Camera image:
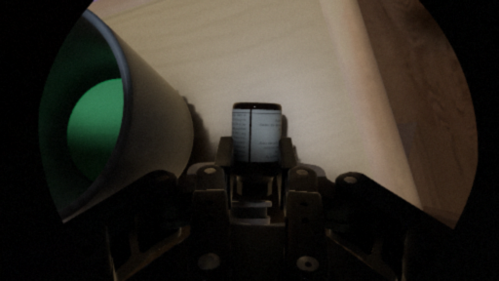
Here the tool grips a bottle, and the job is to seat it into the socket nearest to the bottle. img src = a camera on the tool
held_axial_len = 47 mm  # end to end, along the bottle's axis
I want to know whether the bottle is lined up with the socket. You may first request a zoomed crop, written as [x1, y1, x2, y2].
[170, 80, 330, 240]
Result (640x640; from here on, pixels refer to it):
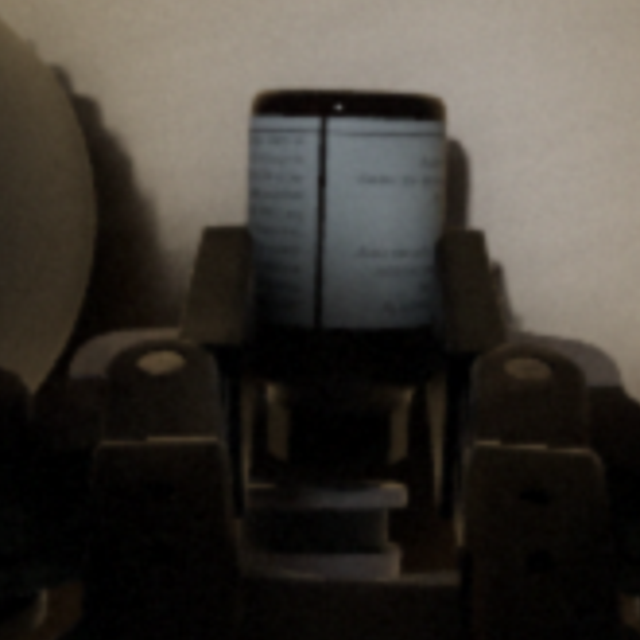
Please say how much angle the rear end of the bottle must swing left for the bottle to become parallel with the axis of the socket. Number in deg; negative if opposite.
0
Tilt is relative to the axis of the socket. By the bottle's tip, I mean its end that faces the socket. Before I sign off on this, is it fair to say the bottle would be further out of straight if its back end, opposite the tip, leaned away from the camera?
No
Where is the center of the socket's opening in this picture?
(313, 483)
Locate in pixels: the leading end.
(337, 453)
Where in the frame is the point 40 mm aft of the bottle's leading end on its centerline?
(346, 148)
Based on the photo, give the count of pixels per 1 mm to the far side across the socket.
0.4
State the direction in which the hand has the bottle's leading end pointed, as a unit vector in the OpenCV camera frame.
[-0.03, 1.00, 0.07]
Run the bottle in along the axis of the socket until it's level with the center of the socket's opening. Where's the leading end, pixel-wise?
(336, 483)
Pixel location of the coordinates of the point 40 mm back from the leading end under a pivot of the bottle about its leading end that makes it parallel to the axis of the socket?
(343, 153)
